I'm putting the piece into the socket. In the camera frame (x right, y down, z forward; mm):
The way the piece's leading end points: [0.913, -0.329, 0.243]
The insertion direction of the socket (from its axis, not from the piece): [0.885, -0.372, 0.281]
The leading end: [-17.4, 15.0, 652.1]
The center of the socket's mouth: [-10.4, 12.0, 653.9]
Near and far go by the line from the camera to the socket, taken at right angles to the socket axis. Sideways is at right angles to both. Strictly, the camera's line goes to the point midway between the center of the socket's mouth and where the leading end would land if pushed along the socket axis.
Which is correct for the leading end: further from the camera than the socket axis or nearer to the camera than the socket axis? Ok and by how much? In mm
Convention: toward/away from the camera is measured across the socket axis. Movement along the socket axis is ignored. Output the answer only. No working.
further, 0.4 mm
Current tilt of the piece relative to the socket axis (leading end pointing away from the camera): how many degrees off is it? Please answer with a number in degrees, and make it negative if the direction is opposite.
-2
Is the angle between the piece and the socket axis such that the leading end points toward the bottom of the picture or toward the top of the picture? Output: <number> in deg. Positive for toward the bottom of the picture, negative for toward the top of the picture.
3
